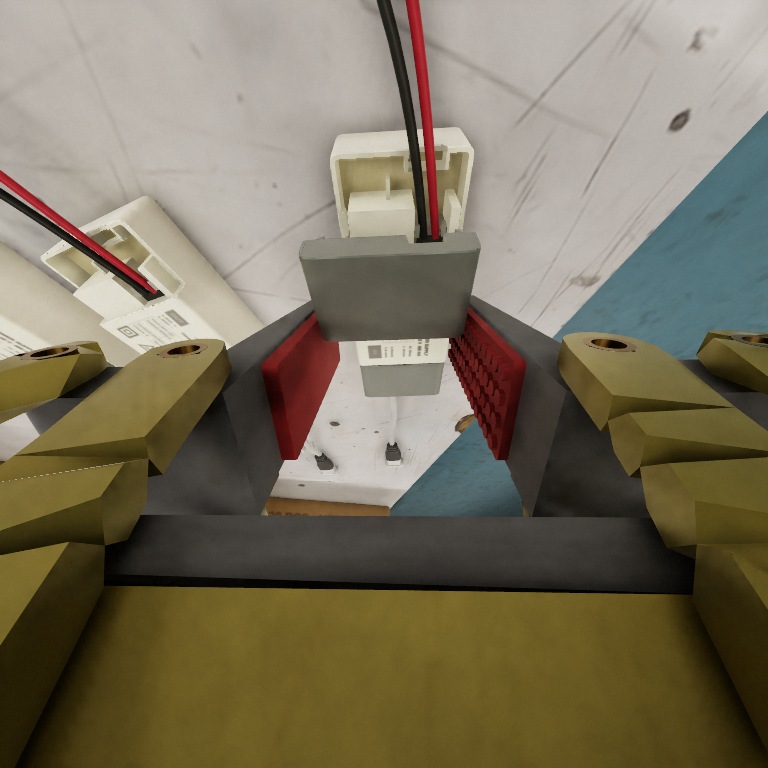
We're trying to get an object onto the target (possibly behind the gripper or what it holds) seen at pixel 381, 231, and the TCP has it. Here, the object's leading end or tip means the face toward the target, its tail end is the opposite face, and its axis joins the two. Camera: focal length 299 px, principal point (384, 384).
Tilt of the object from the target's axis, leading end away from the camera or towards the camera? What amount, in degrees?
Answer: 0 degrees
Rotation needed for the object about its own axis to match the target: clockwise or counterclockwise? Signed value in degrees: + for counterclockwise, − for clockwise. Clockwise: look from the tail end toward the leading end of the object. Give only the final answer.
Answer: 0
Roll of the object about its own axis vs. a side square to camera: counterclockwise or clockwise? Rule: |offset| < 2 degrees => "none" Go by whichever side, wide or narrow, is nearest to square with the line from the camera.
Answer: none
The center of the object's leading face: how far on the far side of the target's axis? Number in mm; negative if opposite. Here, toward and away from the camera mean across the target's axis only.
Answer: +3.2
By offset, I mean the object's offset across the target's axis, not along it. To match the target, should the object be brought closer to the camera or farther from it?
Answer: Closer
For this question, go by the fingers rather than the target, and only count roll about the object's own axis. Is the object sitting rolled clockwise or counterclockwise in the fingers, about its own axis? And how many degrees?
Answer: Counterclockwise, 1 degree
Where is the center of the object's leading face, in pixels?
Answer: (390, 269)
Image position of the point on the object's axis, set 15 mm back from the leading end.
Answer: (390, 302)
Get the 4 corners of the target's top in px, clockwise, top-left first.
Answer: (346, 211), (414, 206), (414, 249), (352, 253)
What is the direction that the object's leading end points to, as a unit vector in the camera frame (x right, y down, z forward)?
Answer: [0.01, -0.79, 0.62]
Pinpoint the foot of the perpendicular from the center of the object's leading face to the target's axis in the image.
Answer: (382, 259)
